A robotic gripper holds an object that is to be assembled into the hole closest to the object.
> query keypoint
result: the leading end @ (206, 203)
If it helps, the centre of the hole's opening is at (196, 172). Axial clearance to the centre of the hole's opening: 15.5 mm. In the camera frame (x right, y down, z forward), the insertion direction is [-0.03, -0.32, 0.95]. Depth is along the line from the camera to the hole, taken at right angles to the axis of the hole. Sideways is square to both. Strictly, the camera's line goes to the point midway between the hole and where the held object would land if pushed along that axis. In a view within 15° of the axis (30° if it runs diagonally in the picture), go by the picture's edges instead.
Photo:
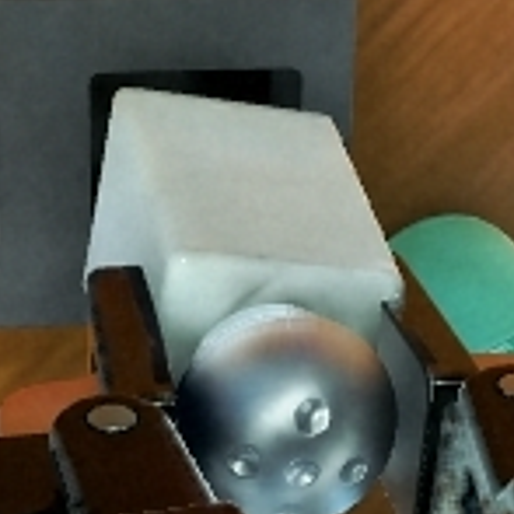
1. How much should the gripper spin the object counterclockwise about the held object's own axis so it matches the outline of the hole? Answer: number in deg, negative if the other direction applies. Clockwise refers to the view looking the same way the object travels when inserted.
+10

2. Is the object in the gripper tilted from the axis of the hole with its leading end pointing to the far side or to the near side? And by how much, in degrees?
0°

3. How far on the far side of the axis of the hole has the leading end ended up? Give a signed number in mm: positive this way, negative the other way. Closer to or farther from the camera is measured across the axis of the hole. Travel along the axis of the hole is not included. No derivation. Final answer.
-0.2

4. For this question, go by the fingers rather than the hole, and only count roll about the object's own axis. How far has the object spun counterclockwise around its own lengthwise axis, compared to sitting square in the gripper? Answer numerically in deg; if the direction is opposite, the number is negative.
-10
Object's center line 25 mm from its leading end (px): (229, 267)
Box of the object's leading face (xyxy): [81, 83, 334, 313]
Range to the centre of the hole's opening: 22.2 cm
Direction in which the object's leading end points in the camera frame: [-0.03, -0.32, 0.95]
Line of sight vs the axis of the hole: 21°
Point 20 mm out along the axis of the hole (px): (211, 214)
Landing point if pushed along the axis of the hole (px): (194, 171)
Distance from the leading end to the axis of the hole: 0.3 mm
